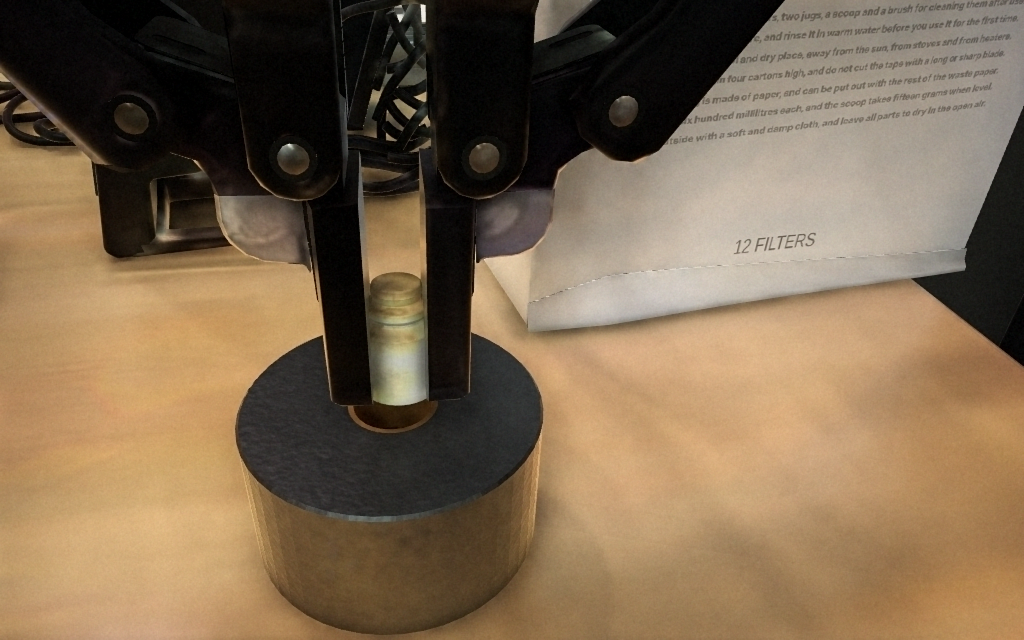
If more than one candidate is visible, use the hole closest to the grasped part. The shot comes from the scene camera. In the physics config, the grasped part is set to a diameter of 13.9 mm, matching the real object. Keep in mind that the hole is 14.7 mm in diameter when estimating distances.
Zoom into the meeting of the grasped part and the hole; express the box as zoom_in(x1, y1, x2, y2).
zoom_in(260, 200, 570, 510)
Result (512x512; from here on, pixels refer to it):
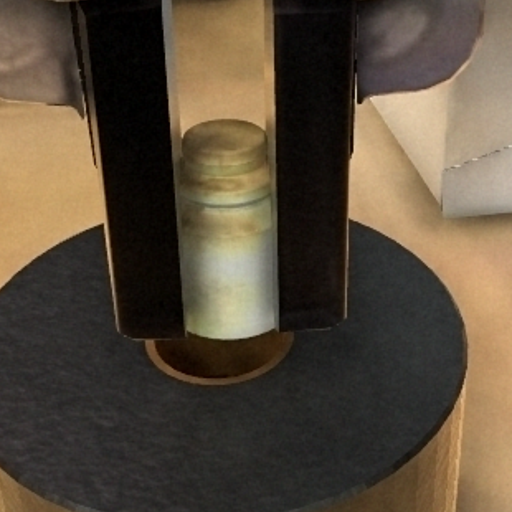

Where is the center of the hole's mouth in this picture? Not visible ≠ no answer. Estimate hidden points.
(220, 335)

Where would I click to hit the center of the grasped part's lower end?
(232, 308)

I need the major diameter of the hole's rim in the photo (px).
131 px

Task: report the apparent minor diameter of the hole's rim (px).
83 px

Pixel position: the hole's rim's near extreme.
(222, 378)

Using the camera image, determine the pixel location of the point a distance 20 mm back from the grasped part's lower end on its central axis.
(224, 140)

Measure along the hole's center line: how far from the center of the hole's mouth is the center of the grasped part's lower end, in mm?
6.7 mm

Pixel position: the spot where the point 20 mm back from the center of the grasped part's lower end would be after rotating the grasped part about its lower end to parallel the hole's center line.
(224, 151)

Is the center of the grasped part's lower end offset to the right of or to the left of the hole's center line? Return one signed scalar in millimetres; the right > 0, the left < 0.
+1.5

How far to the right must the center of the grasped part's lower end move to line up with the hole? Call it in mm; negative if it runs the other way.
-1.5

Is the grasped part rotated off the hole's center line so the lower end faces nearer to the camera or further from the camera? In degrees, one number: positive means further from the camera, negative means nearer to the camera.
-6

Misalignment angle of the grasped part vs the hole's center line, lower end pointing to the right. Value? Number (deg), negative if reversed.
0

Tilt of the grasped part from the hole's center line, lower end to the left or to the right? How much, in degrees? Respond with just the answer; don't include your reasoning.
0 degrees

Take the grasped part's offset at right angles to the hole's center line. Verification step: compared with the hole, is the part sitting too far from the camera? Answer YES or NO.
NO

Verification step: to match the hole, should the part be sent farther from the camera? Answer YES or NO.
YES
